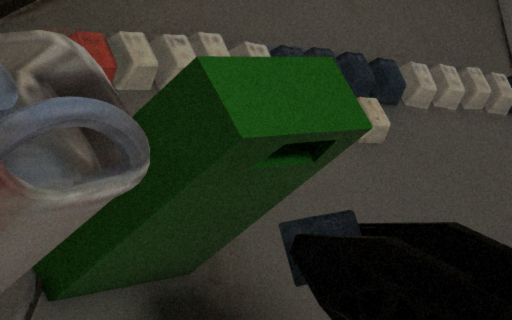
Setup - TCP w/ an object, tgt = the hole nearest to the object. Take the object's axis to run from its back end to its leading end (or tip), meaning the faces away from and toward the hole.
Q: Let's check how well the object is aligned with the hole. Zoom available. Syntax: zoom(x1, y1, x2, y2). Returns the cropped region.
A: zoom(200, 90, 360, 250)
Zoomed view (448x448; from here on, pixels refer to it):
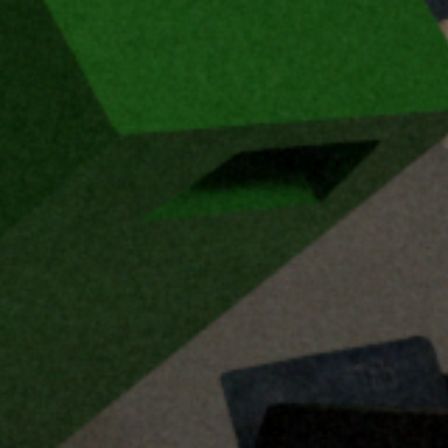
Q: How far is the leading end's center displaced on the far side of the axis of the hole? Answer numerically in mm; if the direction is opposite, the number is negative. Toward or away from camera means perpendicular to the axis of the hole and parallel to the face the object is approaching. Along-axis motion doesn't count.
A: 12
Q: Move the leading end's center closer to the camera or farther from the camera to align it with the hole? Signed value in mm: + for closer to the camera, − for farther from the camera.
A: 12
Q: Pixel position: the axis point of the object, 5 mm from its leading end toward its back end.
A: (346, 396)
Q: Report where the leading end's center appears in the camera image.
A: (333, 348)
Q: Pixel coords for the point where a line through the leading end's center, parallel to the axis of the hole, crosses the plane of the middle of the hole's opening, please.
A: (263, 223)
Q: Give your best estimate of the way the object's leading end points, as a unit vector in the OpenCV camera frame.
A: [-0.25, -0.96, 0.10]
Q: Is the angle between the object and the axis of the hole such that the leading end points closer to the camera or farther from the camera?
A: Closer
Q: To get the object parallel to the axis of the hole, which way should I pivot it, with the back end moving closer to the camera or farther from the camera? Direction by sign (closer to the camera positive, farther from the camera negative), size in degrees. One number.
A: 10.3
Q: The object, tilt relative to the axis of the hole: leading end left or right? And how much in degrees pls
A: Right, 14.8°
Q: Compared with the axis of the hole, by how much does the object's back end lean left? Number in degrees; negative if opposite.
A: 14.8
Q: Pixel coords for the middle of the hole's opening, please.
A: (272, 179)
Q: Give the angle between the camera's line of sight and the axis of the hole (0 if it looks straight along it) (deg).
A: 73.8°
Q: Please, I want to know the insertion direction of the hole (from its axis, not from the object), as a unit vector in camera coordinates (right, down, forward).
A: [-0.46, -0.84, 0.29]
